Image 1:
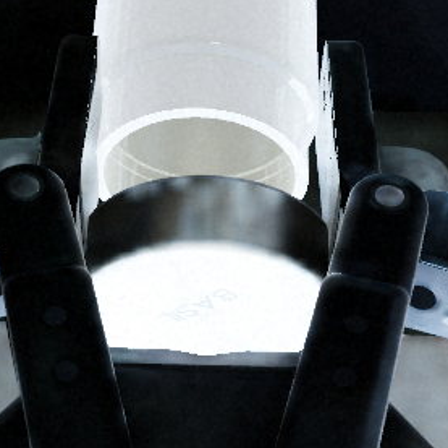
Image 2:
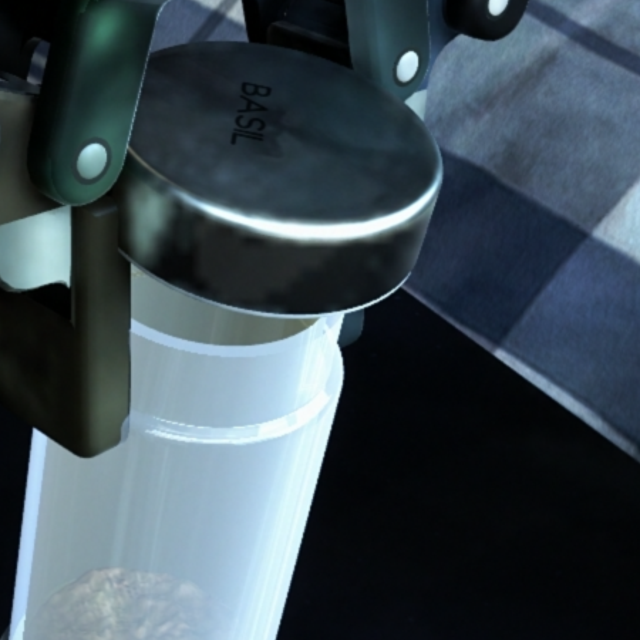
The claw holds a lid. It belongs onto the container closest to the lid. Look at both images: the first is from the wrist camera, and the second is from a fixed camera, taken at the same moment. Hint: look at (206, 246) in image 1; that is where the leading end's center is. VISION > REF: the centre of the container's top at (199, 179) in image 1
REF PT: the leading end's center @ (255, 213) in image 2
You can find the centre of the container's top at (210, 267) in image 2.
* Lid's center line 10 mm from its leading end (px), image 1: (205, 296)
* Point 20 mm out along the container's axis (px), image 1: (194, 275)
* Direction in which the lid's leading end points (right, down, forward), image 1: [0.02, -0.86, 0.52]
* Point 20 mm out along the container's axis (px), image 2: (232, 141)
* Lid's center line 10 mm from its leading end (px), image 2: (270, 150)
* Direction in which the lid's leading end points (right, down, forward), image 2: [-0.20, 0.77, 0.61]
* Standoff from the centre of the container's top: 10.9 mm
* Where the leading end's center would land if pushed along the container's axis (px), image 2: (242, 280)
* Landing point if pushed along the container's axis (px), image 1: (208, 195)
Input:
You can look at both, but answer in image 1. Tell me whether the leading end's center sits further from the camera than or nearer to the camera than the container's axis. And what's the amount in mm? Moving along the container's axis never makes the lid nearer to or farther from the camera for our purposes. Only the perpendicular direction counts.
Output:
Further, 4.6 mm
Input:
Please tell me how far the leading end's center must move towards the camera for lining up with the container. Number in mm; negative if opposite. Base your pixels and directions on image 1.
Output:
+4.6
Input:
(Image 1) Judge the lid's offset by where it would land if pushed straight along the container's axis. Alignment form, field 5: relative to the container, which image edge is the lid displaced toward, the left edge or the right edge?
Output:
Right edge
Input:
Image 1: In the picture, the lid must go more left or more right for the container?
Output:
More left
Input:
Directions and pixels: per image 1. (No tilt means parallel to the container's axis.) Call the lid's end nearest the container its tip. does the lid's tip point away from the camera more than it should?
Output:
no
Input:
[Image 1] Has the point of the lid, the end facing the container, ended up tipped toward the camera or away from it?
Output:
Toward the camera
